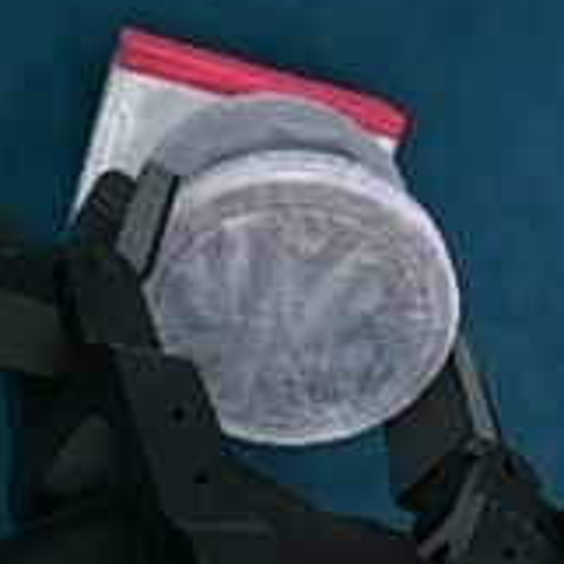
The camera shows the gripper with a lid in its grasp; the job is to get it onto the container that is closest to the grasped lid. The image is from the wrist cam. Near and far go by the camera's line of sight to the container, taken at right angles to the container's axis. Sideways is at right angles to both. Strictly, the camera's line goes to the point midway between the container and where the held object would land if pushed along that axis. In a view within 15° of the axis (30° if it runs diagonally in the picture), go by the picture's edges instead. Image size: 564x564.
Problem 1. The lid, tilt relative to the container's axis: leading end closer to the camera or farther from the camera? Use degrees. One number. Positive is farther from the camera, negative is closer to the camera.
0

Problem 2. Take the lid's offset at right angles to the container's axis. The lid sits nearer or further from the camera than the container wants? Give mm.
Further, 3.7 mm.

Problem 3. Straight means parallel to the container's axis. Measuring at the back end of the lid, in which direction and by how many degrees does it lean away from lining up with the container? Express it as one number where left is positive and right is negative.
+14°
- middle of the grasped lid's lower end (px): (291, 296)
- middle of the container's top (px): (280, 259)
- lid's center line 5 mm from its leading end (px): (291, 311)
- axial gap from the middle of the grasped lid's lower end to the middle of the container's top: 9.3 mm
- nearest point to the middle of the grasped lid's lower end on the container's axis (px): (289, 279)
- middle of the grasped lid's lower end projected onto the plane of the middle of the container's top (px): (281, 276)
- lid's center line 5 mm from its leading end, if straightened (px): (296, 308)
